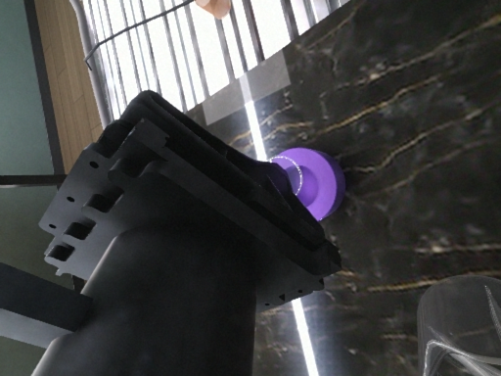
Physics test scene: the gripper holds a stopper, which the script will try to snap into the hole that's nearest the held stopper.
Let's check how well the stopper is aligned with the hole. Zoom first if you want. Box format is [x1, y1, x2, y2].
[260, 120, 360, 220]
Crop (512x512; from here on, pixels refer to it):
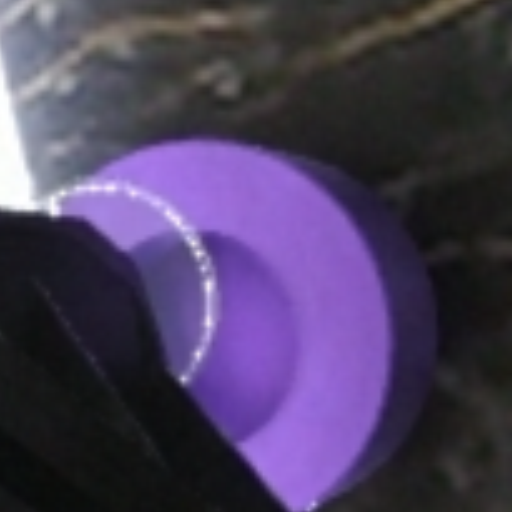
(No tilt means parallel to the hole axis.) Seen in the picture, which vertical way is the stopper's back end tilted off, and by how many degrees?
Down, 8°
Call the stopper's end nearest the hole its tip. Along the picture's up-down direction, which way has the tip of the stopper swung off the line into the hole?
Upward
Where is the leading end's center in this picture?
(105, 298)
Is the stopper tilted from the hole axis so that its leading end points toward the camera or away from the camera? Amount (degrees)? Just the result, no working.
away, 1°
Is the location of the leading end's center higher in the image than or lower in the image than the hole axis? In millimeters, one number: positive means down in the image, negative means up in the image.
-8.4
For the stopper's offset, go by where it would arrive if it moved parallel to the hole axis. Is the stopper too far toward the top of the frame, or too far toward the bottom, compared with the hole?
Too far toward the top
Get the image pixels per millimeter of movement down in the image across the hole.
5.8
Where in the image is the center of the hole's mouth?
(188, 341)
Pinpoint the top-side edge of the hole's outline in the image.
(176, 229)
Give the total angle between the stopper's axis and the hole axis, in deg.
8°
